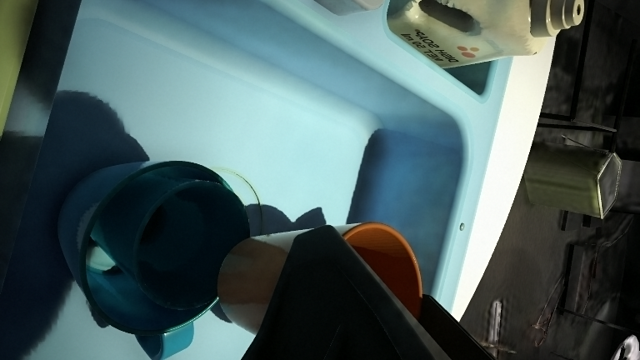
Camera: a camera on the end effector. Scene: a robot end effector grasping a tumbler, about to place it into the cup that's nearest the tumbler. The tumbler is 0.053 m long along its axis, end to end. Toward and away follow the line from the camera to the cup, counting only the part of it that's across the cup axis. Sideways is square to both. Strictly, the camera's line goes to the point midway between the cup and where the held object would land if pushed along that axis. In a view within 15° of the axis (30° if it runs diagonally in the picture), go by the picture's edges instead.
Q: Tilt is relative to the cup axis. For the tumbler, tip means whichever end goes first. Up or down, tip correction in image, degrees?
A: Up 9°
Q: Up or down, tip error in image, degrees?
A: Down 9°
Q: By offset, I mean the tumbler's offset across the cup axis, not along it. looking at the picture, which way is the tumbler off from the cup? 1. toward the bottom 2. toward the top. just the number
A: 1
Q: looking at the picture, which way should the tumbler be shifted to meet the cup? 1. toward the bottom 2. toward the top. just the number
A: 2
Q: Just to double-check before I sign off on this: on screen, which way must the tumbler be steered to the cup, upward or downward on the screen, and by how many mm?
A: Upward, 2.2 mm
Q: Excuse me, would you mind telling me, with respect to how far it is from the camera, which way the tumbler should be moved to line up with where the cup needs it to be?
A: Nearer the camera
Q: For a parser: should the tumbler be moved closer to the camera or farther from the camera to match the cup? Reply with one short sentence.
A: It should be moved closer to the camera.
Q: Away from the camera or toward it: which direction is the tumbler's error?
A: Away from the camera.
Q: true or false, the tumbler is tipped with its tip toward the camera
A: false
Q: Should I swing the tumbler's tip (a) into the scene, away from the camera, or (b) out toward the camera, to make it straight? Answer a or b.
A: b
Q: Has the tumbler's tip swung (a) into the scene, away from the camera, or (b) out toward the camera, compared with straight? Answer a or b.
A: a
